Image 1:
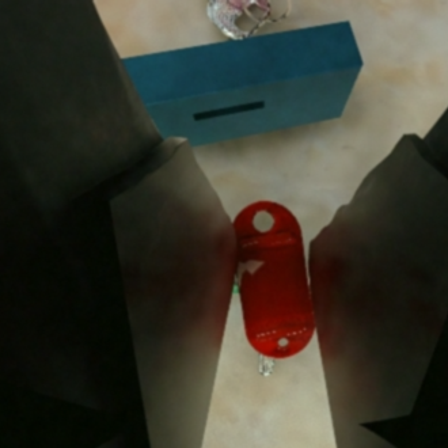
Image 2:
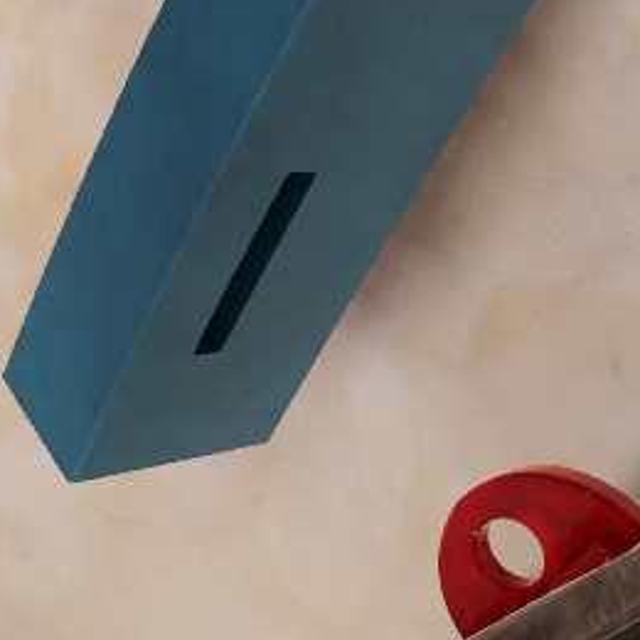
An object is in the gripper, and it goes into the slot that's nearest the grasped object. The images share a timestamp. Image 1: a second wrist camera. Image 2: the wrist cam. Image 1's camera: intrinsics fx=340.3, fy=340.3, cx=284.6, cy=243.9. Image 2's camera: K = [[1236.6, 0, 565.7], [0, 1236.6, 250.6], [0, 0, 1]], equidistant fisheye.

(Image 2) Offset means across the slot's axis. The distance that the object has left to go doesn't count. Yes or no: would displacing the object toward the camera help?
No
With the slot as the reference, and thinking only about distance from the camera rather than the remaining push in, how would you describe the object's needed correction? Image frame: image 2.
Further from the camera
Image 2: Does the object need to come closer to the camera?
No.
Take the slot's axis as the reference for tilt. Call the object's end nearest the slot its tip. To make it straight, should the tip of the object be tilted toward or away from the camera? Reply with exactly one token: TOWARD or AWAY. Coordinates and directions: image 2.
AWAY
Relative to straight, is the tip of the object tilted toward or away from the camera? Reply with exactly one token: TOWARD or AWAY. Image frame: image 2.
TOWARD
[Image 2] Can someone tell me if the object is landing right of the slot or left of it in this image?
It's landing right of it.
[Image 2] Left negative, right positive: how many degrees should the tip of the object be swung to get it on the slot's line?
3°
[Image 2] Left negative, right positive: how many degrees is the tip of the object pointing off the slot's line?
-3°
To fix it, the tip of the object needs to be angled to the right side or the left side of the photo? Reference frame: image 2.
It needs to be angled to the right side.
